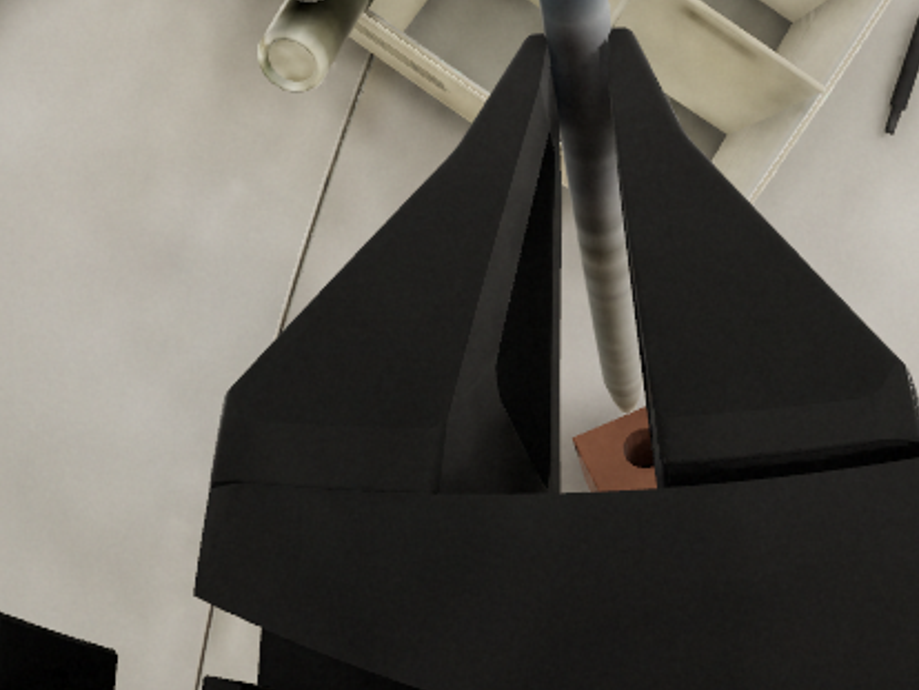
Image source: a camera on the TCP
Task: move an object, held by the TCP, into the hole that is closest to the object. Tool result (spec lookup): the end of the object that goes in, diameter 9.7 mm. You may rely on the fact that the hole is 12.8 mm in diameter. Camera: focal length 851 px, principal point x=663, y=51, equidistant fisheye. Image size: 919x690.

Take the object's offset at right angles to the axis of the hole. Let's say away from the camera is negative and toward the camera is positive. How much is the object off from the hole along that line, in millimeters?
+1.8 mm
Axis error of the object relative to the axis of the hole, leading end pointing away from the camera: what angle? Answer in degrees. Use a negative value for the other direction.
0
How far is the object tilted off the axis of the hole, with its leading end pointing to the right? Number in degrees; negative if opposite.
0
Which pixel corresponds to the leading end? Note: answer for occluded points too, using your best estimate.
x=627, y=404
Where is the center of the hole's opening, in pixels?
x=645, y=448
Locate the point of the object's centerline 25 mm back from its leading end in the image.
x=620, y=359
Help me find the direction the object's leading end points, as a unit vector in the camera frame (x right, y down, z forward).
[0.02, 0.75, 0.66]
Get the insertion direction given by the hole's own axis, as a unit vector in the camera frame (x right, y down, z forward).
[0.03, 0.75, 0.66]
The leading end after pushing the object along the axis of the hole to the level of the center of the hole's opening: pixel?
x=635, y=455
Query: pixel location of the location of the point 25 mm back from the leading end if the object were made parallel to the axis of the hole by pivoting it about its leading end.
x=620, y=359
